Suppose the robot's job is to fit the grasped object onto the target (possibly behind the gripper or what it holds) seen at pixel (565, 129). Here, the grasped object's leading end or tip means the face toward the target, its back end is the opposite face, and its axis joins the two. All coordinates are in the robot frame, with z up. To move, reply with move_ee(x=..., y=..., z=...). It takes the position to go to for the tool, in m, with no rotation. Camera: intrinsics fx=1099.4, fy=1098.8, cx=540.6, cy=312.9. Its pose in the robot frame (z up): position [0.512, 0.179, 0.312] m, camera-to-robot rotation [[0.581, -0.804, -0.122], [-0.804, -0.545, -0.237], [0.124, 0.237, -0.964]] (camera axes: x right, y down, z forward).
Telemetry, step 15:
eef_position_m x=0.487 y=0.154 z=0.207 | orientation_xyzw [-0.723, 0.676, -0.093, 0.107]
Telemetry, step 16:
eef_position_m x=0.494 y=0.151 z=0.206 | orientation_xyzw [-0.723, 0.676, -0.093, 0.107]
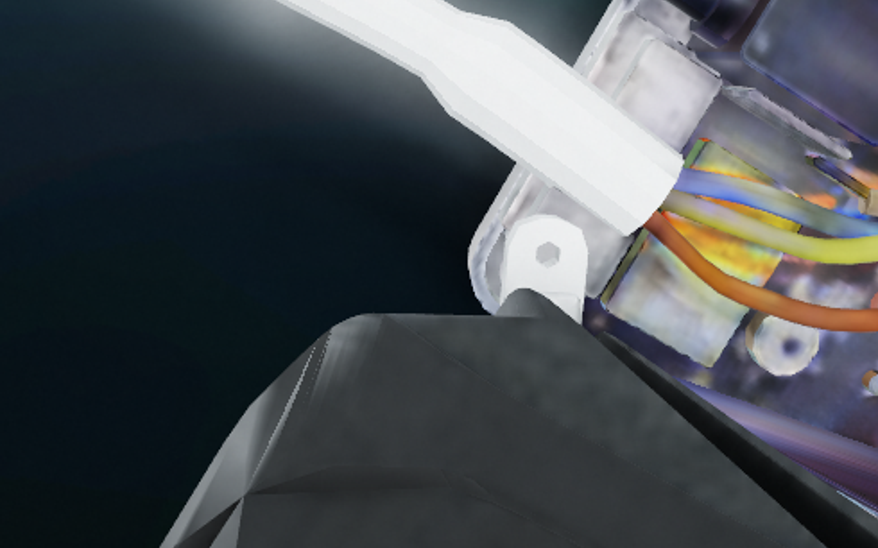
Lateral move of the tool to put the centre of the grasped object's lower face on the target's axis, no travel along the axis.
move_ee(x=0.511, y=0.158, z=0.206)
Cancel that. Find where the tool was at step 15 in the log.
x=0.487 y=0.154 z=0.207
